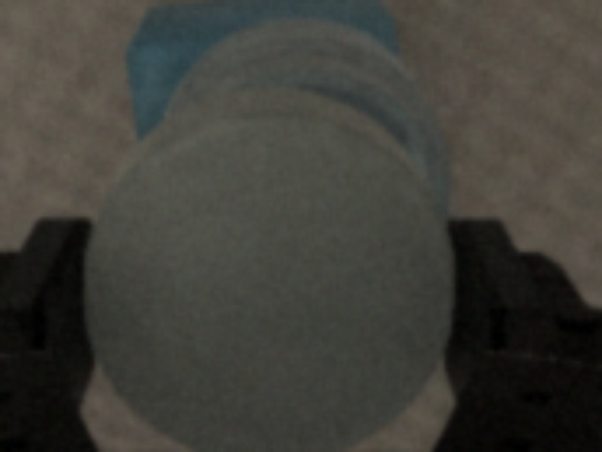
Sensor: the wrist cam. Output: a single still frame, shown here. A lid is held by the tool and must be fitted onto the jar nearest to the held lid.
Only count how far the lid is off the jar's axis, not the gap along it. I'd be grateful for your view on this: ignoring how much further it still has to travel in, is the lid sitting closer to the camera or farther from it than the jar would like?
farther
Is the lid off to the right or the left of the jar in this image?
The left
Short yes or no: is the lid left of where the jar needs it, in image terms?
Yes
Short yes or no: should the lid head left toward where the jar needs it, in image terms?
No
